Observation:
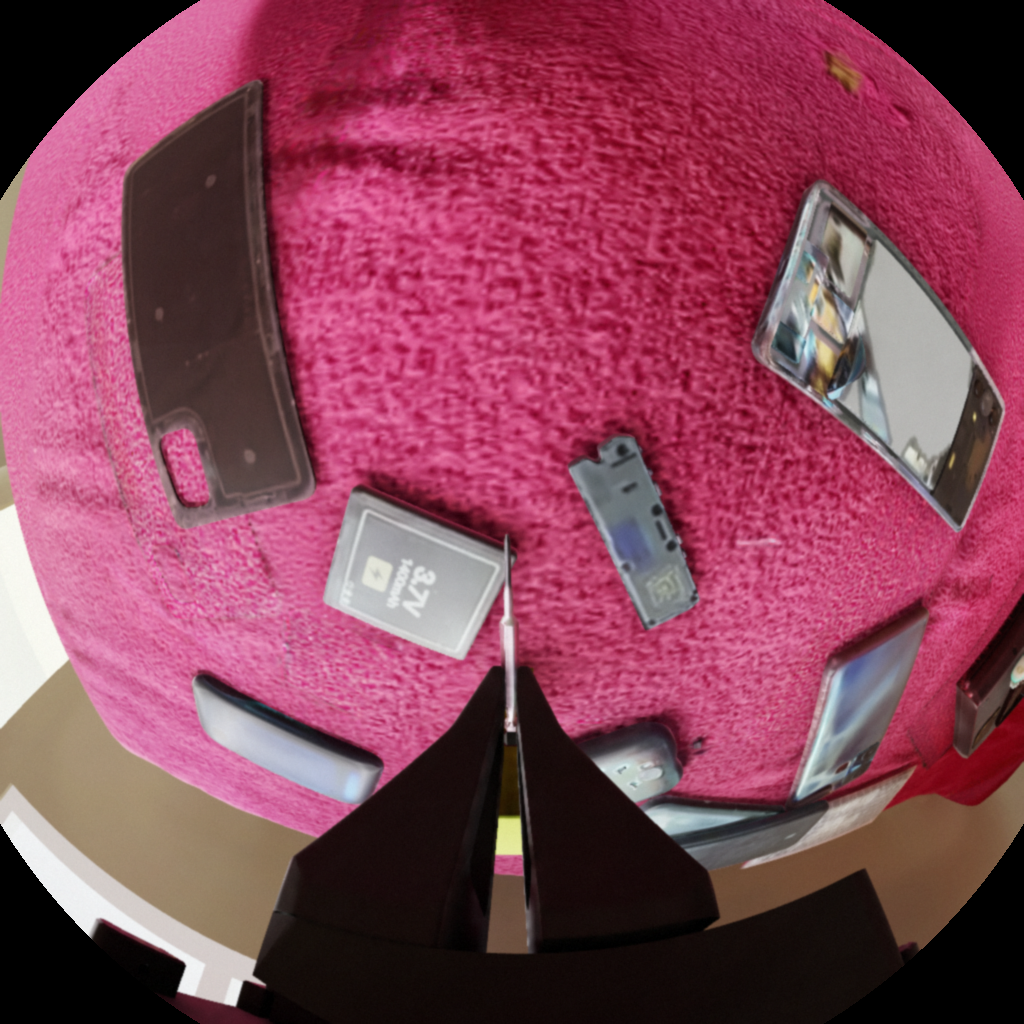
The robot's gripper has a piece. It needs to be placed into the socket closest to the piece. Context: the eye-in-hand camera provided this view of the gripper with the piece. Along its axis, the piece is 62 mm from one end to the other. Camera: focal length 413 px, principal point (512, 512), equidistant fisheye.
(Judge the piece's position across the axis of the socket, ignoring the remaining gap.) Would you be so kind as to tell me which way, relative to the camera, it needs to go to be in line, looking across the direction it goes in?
Away from the camera

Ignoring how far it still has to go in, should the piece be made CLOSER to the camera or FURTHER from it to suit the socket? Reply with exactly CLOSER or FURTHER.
FURTHER

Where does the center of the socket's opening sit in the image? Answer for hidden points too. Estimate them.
(511, 738)

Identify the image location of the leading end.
(511, 727)

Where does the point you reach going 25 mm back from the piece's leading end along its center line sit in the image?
(509, 666)

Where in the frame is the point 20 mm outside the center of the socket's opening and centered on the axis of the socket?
(509, 695)

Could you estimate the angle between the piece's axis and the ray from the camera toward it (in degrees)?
39

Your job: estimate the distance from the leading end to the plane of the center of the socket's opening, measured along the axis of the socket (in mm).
8.6

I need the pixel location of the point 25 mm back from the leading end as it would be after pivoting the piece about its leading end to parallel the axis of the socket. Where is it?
(509, 666)

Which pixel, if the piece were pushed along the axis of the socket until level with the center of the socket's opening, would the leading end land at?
(512, 744)
